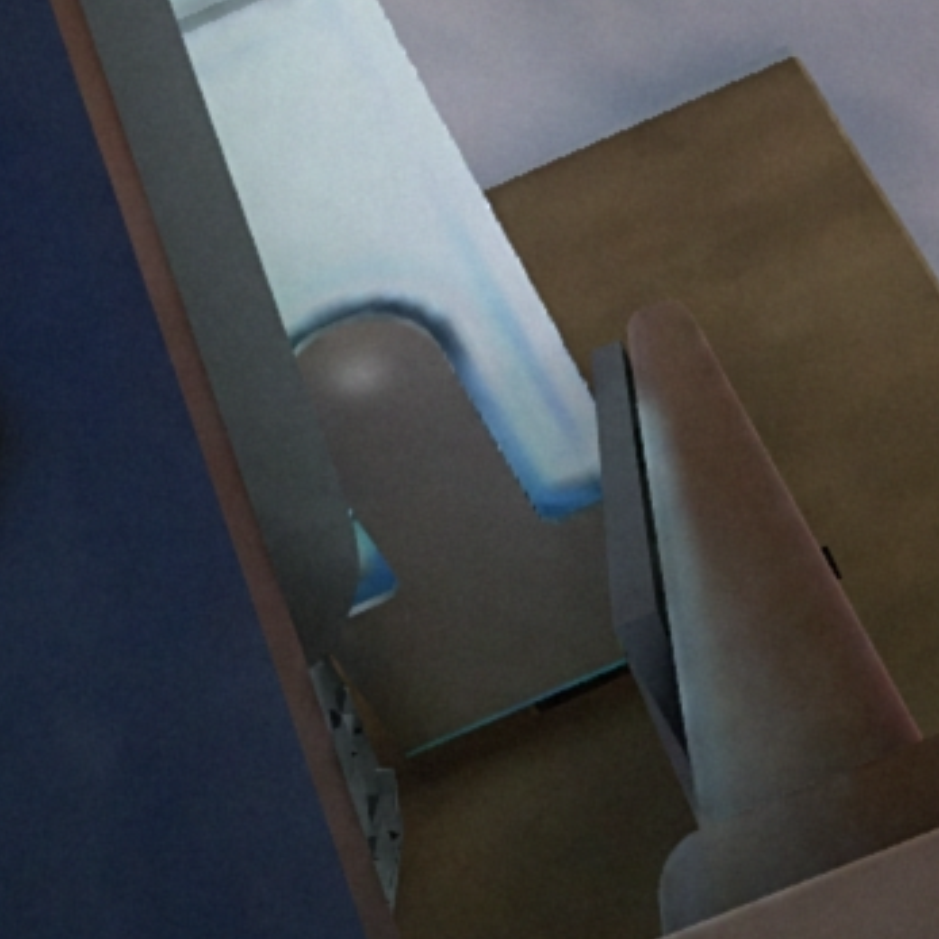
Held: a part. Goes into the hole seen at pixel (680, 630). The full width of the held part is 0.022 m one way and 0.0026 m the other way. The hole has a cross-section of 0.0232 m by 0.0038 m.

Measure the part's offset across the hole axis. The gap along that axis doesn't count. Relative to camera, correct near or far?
Far

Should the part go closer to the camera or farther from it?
Farther

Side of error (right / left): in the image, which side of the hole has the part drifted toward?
Left

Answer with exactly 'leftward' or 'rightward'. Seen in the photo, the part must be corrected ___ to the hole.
rightward

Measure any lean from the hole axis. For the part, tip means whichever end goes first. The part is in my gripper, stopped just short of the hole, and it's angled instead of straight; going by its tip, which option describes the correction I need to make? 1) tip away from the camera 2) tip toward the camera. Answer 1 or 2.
2
